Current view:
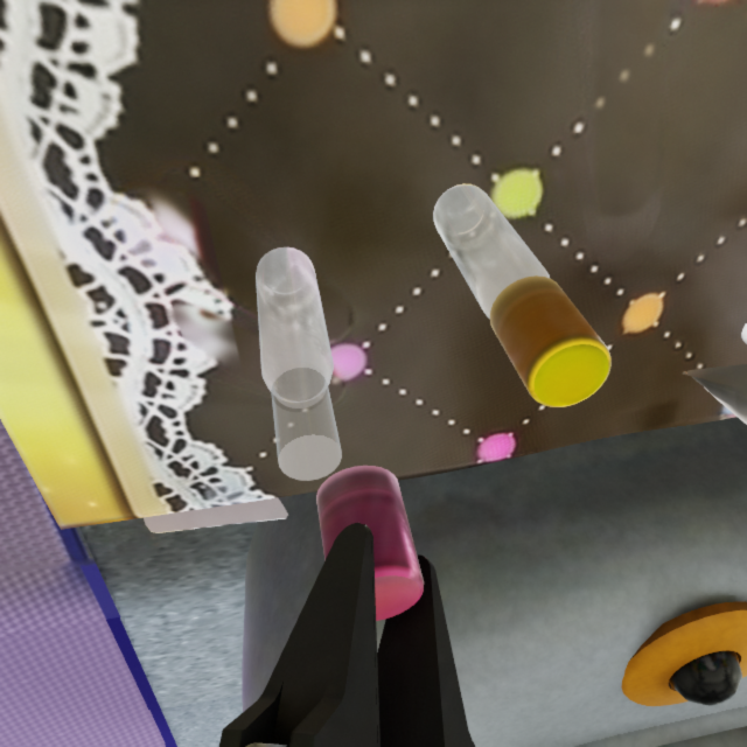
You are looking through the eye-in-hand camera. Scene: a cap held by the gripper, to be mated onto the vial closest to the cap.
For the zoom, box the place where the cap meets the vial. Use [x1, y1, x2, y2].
[230, 390, 520, 680]
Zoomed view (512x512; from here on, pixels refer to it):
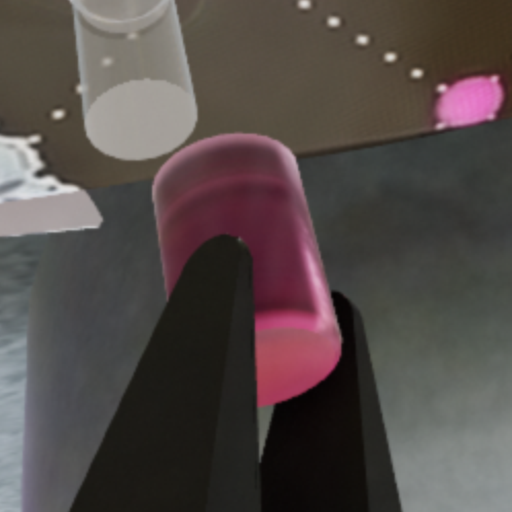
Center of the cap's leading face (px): x=225, y=181
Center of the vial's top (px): x=141, y=120
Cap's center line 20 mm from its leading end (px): x=257, y=337
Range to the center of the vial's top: 13.0 cm
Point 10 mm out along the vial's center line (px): x=151, y=188
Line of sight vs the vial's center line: 45°
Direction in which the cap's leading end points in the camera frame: [-0.18, -0.66, 0.73]
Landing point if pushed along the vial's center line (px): x=220, y=161
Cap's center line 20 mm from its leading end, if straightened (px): x=258, y=329

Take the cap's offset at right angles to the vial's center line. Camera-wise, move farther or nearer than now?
Nearer

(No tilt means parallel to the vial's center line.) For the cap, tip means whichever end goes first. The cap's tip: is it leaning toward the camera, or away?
toward
